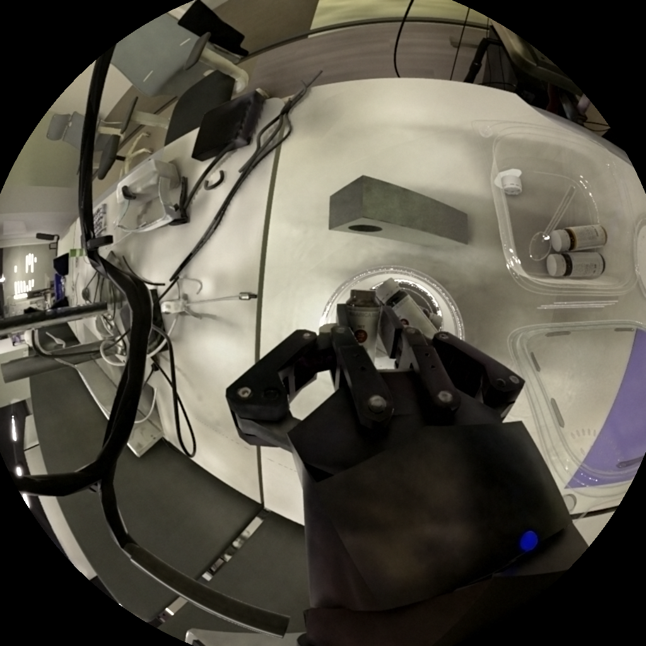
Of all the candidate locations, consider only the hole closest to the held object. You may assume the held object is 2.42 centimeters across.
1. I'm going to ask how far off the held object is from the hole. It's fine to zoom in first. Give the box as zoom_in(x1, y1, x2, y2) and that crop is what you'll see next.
zoom_in(270, 180, 460, 370)
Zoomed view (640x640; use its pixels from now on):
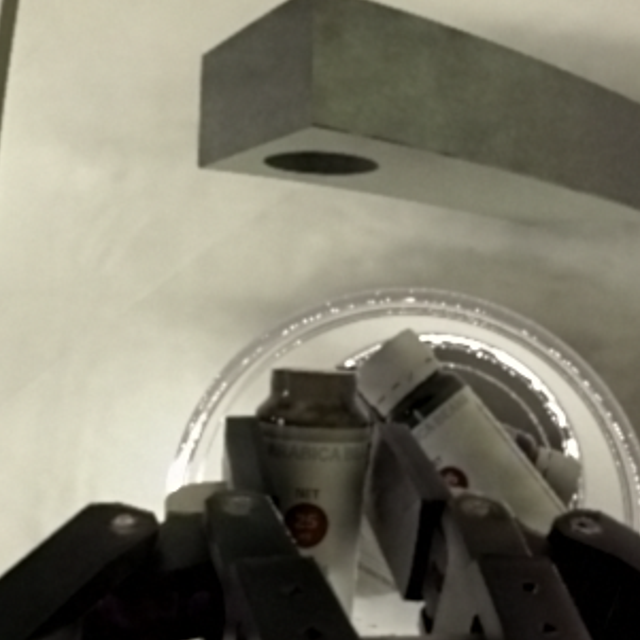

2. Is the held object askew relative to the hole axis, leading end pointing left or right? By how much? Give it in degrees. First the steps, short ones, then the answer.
Leading end at [314, 369]
30 mm back along its center line: [305, 510]
If it were straight, that would be at [305, 510]
The difference has a component of 0.2 px left
At about 4.69 px/mm, that's 0.2 / 4.69 = 0.0 mm
Its rear end leans asin(0.0 / 30) = 0° that way
=> 0 degrees
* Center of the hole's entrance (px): [321, 164]
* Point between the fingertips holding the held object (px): [307, 461]
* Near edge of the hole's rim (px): [321, 151]
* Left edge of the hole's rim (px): [263, 161]
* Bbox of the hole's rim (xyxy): [263, 151, 379, 175]
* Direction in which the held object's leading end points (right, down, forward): [0.04, -0.98, -0.19]
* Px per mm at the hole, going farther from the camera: 0.9
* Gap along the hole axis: 44.8 mm
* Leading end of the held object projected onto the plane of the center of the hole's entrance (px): [323, 157]
